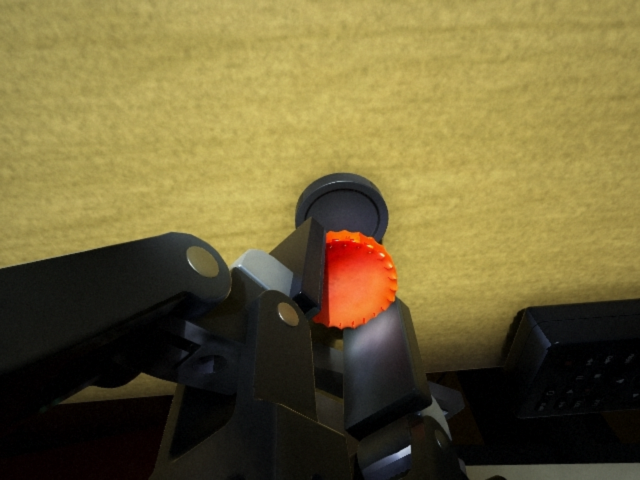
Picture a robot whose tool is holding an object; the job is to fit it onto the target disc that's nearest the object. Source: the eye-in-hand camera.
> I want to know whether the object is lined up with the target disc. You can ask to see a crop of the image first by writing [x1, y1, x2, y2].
[270, 160, 500, 390]
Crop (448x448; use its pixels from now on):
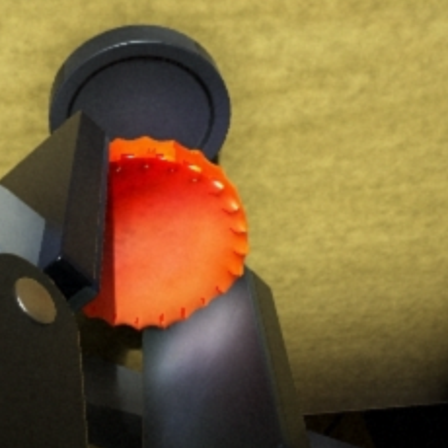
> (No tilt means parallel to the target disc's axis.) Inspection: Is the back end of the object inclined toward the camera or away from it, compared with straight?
The back end is inclined 8° toward the camera.
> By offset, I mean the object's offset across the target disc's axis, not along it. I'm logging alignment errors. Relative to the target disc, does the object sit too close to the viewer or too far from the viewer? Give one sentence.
It sits too far from the viewer.
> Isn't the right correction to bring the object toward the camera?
Yes
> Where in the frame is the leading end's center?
(142,225)
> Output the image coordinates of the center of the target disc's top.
(140,123)
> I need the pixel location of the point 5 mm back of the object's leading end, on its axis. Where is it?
(141,243)
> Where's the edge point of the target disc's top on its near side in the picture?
(126,41)
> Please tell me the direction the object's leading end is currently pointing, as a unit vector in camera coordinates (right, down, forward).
[0.06, -0.47, 0.88]
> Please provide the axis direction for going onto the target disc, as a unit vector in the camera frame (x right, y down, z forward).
[-0.06, -0.57, 0.82]
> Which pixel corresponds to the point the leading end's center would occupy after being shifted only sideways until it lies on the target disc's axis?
(154,193)
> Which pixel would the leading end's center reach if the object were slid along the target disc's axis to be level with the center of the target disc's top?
(130,154)
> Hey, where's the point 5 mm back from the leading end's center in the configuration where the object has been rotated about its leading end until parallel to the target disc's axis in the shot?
(145,246)
